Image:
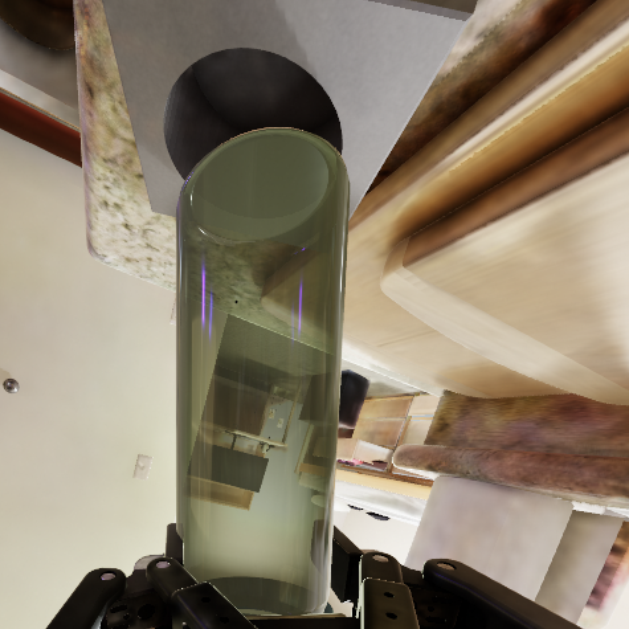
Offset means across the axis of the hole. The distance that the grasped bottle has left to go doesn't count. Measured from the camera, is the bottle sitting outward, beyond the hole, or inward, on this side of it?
Outward

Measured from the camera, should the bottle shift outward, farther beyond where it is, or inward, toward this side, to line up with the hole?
Inward

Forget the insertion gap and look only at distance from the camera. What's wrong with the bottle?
Too far from the camera.

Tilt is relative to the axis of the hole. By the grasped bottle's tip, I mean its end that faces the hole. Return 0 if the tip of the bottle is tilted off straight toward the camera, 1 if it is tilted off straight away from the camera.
1

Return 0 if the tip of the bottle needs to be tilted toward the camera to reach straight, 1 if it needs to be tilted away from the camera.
0

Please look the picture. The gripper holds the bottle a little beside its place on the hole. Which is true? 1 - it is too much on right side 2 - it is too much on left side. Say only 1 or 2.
1

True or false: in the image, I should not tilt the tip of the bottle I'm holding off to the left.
True
